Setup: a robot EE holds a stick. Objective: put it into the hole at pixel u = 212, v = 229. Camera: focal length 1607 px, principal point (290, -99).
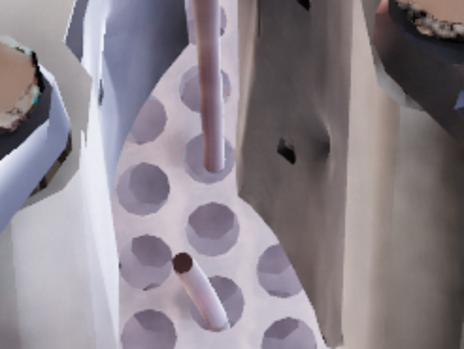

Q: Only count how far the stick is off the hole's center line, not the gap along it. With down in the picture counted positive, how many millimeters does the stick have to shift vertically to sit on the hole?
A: 9.0 mm

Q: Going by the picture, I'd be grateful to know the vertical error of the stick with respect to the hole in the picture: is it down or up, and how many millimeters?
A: Up, 9.0 mm

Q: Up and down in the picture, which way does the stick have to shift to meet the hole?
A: Down
